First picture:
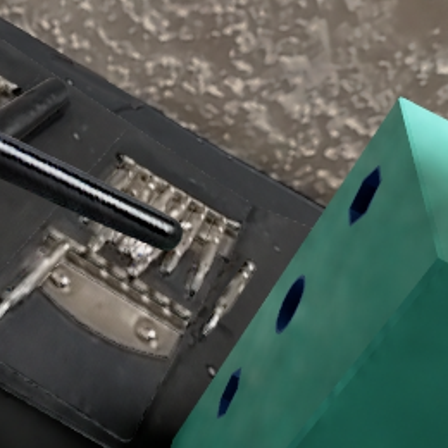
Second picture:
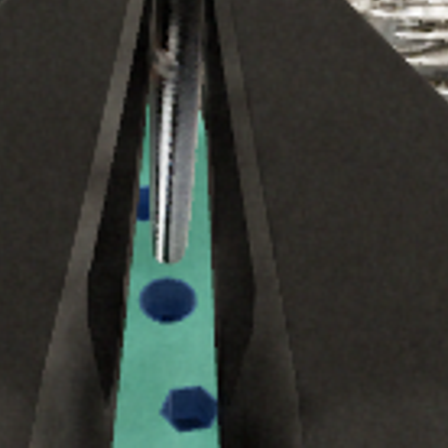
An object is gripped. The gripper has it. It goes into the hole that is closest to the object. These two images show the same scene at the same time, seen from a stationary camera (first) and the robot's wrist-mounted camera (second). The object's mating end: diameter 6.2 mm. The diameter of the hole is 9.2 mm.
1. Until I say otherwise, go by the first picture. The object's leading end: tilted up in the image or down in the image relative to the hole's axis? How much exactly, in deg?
up, 0.5°

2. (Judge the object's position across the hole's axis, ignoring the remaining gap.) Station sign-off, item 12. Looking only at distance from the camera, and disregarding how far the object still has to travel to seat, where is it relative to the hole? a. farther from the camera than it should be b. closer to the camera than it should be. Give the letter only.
b

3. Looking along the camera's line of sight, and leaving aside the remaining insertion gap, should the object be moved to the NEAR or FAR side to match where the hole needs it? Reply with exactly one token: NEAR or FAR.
FAR

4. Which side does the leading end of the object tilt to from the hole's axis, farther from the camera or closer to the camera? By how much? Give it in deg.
closer, 1.0°
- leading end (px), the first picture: x=181, y=240
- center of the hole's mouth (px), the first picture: x=290, y=304
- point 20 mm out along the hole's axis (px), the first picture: x=178, y=250
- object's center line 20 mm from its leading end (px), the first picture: x=64, y=185
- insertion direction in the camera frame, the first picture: [0.89, 0.44, 0.09]
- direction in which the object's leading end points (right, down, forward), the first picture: [0.90, 0.43, 0.07]
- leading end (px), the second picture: x=168, y=257
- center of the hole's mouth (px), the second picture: x=167, y=300
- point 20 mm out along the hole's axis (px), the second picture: x=169, y=246
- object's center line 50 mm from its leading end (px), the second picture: x=175, y=60
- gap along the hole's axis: 20.4 mm
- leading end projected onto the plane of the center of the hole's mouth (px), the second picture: x=166, y=311
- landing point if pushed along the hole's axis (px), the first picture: x=297, y=295
